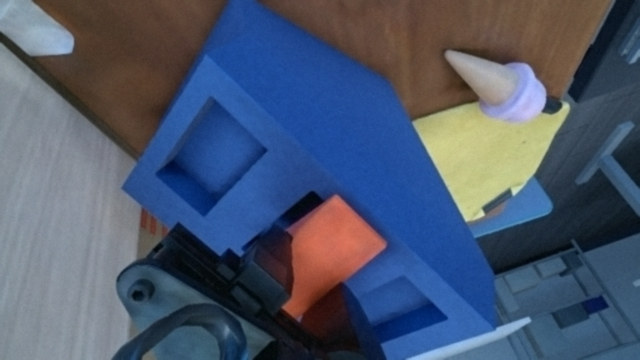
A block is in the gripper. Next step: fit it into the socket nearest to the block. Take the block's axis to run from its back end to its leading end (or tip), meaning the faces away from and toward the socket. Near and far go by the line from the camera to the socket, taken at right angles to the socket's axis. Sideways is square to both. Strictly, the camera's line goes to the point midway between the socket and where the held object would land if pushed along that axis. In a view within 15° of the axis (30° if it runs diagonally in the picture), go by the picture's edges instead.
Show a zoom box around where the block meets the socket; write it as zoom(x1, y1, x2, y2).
zoom(170, 0, 530, 360)
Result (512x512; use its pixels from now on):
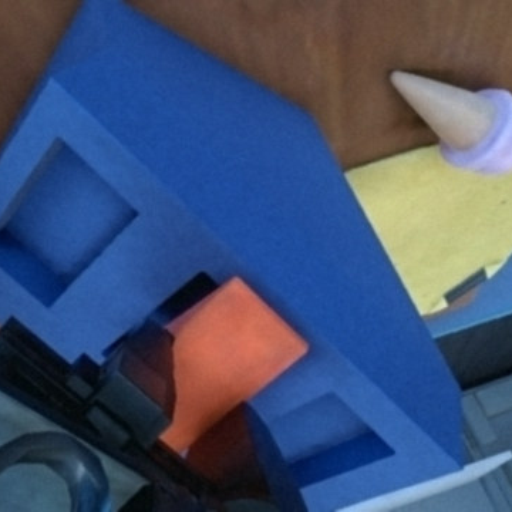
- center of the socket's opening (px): (181, 347)
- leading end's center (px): (211, 347)
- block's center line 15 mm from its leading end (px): (193, 385)
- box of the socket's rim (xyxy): [99, 270, 277, 408]
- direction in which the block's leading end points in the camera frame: [0.35, -0.58, 0.73]
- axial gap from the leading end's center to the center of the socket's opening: 4.1 mm
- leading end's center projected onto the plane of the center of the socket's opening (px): (216, 339)

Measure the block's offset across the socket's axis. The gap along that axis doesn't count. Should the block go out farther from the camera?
Yes

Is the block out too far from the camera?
No

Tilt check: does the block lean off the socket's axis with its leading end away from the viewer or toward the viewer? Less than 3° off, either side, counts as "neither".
toward

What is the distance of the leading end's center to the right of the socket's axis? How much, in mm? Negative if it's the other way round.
8.6

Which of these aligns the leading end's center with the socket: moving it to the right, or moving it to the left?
left

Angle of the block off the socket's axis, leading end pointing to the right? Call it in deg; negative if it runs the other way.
1

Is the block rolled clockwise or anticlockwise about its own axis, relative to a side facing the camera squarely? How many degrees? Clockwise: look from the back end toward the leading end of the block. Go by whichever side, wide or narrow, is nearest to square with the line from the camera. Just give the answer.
21° clockwise
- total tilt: 5°
